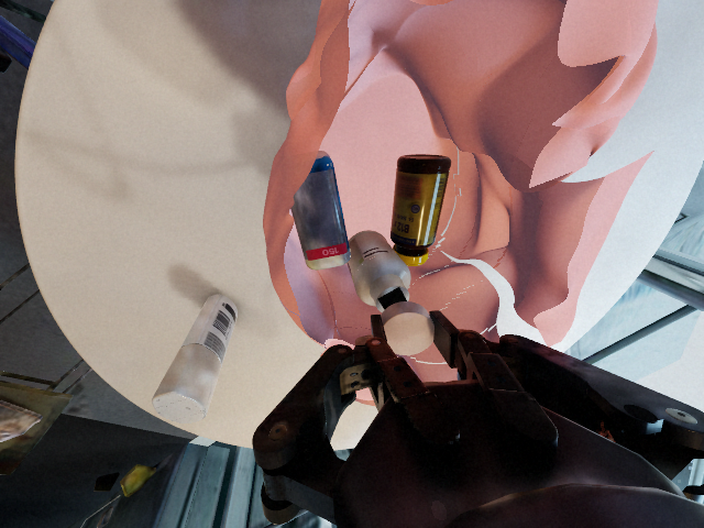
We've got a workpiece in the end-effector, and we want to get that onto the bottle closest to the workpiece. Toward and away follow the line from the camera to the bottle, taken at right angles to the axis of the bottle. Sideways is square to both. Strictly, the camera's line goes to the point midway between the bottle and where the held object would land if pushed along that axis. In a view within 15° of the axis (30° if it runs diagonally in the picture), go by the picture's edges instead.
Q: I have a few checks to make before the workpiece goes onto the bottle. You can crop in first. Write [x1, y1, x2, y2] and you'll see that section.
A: [350, 250, 470, 370]
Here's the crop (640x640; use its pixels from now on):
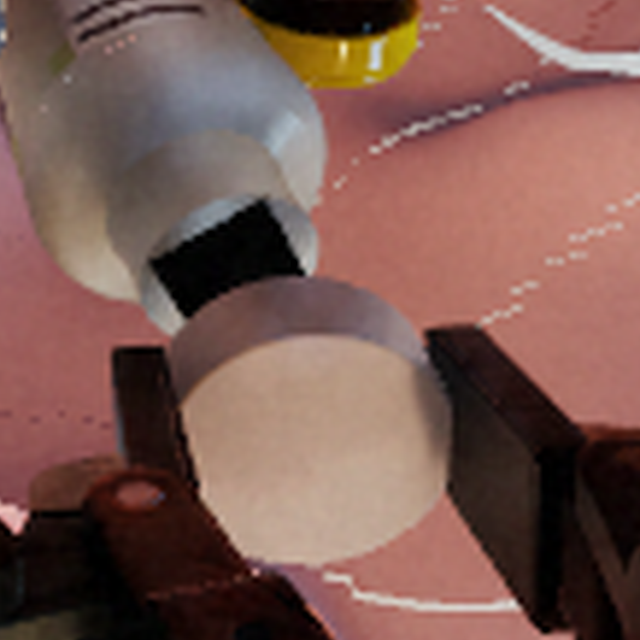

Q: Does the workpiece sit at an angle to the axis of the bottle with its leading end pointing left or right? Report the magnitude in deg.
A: 7.9° right

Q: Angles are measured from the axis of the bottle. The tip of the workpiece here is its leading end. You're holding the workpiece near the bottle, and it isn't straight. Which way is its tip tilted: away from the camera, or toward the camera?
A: away

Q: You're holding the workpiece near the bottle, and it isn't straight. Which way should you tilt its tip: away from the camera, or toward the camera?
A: toward
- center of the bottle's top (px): (230, 270)
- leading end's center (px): (290, 392)
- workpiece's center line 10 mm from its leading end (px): (304, 440)
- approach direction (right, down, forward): [-0.20, -0.51, 0.83]
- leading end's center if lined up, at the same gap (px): (296, 392)
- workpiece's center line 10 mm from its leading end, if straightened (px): (320, 446)
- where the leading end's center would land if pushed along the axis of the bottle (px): (224, 270)
